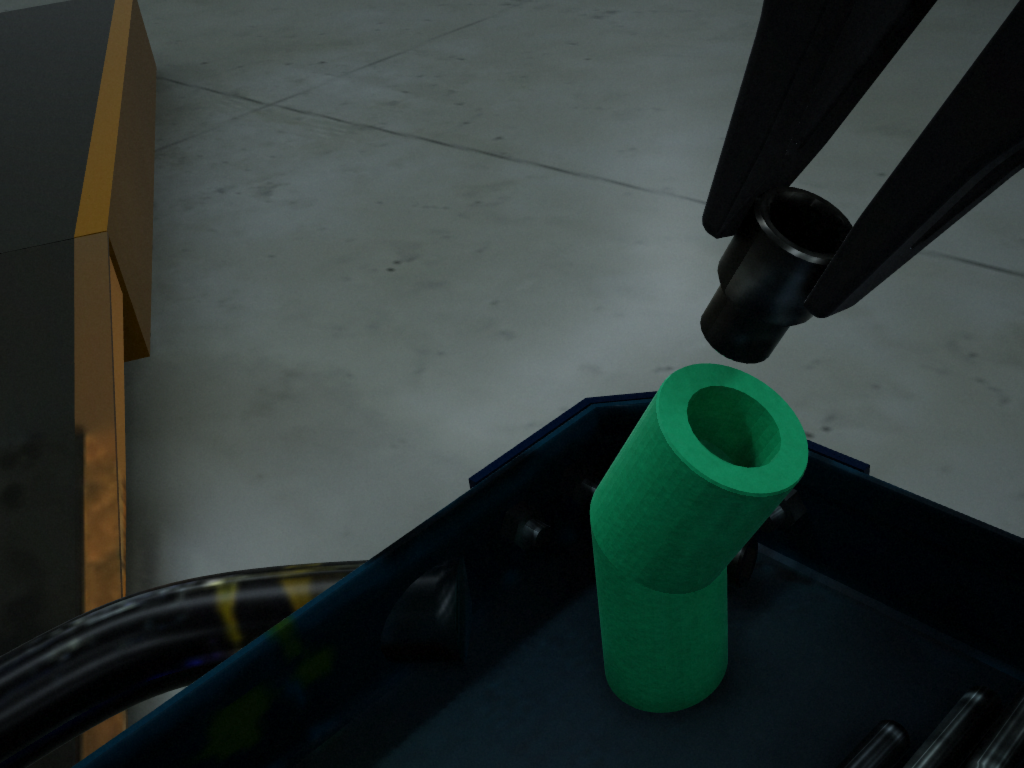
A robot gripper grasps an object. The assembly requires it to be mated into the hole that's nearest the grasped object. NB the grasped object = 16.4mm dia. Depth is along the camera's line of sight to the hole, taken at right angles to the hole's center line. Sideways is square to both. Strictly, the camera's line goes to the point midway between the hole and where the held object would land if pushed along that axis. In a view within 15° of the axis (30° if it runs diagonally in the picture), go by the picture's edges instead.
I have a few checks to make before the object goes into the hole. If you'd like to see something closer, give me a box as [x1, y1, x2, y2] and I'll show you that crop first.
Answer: [490, 220, 850, 580]
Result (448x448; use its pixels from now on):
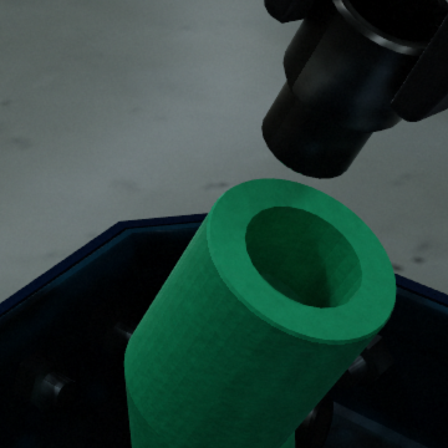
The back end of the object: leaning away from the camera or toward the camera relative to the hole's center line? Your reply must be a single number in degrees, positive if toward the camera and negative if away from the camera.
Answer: 1
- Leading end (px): [304, 144]
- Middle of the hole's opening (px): [303, 255]
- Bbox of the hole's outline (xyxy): [244, 206, 362, 308]
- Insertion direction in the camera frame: [-0.30, 0.63, 0.72]
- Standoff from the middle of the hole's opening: 19.6 mm
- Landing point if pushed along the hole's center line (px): [243, 237]
